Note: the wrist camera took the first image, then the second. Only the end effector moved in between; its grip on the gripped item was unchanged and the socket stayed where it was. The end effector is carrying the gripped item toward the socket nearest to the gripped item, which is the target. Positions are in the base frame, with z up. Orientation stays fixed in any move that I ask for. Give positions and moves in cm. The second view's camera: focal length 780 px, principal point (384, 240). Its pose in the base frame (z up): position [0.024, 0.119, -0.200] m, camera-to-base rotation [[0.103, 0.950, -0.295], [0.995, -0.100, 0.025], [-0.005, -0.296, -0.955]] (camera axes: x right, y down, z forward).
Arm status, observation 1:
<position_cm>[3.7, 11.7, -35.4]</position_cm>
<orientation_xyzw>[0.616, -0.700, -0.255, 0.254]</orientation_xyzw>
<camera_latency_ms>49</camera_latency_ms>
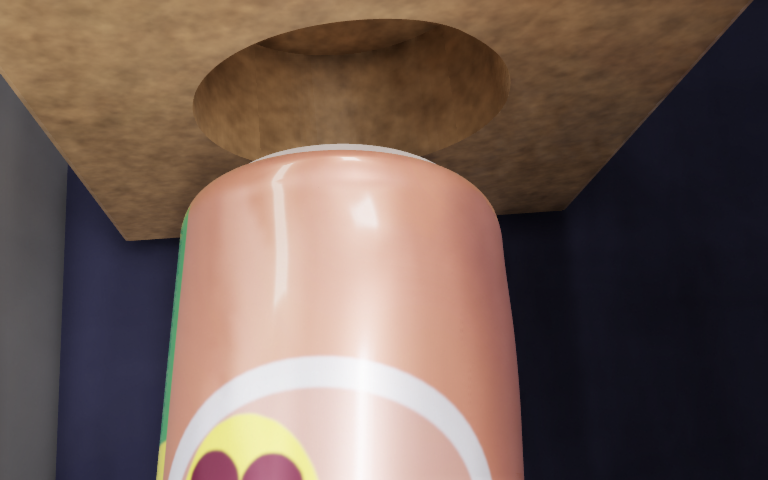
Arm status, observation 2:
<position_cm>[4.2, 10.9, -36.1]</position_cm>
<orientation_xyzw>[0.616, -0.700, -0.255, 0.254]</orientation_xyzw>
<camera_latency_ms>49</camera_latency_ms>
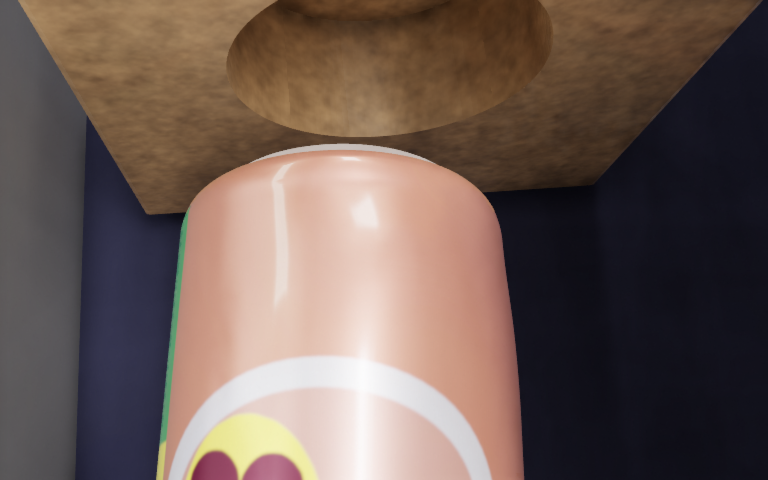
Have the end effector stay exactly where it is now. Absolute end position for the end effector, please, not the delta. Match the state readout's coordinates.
[4.2, 10.9, -36.1]
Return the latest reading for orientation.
[0.616, -0.700, -0.255, 0.254]
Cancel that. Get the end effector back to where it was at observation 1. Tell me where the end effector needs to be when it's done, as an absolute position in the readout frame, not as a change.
[3.7, 11.7, -35.4]
